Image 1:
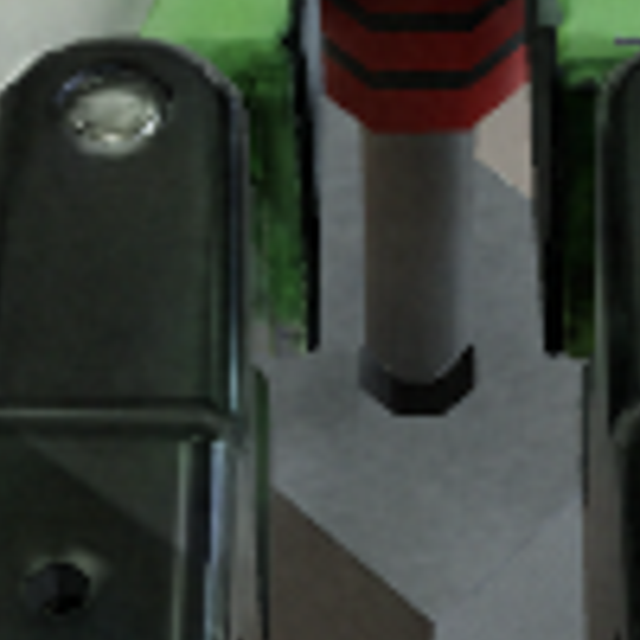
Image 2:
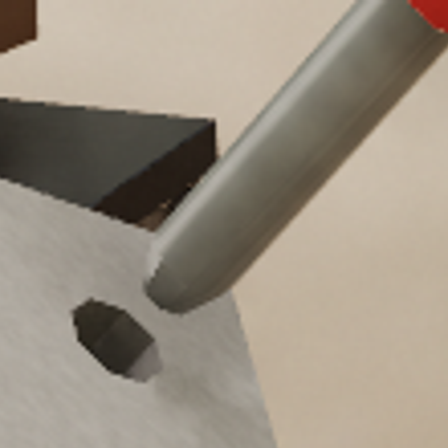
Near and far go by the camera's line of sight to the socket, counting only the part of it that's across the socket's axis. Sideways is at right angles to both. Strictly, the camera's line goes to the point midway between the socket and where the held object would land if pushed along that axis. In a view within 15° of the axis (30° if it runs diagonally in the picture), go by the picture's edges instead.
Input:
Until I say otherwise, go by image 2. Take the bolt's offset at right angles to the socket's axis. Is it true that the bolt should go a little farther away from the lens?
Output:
No
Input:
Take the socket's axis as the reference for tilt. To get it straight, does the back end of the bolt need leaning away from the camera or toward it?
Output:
Away from the camera
